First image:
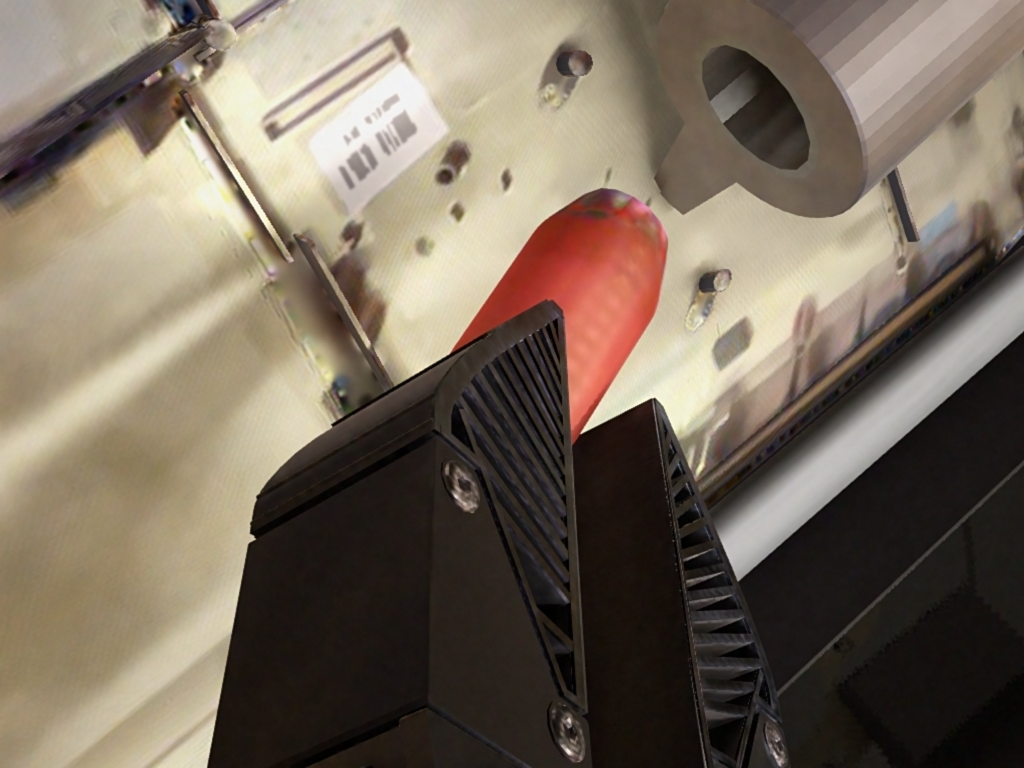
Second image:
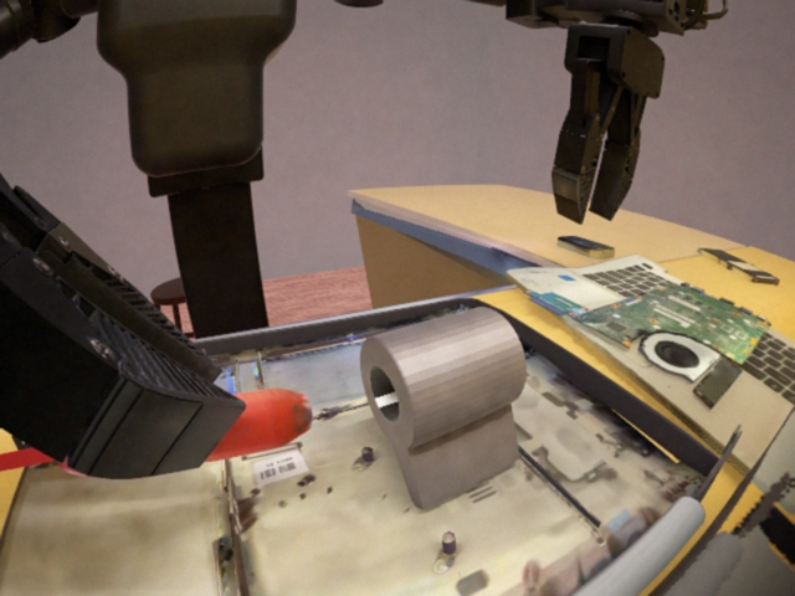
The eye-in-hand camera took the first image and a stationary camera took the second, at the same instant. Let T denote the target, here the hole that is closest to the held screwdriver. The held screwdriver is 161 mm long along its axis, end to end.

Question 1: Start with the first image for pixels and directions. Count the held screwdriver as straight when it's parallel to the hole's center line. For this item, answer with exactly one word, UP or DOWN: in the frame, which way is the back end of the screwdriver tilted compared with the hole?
DOWN
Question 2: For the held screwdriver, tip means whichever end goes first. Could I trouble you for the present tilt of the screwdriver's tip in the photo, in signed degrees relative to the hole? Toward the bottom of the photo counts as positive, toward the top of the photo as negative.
-14°
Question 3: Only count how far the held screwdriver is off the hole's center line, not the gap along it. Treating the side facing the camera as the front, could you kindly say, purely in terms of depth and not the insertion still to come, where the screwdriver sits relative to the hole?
In front of it
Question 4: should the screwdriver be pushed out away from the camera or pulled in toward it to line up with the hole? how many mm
pushed out away from the camera, 4 mm
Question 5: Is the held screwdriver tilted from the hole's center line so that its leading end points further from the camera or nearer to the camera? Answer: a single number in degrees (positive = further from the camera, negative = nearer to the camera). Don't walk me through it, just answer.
5
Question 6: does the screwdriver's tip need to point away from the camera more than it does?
no
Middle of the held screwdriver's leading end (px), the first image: (632, 213)
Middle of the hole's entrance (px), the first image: (754, 109)
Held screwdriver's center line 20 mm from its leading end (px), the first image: (568, 310)
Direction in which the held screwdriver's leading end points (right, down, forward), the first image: [0.53, -0.80, 0.27]
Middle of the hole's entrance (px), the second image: (383, 394)
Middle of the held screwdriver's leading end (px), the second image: (306, 408)
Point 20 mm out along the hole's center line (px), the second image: (336, 409)
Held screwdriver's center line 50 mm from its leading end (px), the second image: (170, 437)
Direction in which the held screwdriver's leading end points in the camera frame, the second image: [0.77, -0.07, 0.64]
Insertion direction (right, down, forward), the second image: [0.88, -0.20, 0.44]
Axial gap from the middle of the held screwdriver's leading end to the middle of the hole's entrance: 31 mm
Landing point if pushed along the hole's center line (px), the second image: (381, 385)
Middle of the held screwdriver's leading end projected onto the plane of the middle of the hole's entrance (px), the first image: (762, 101)
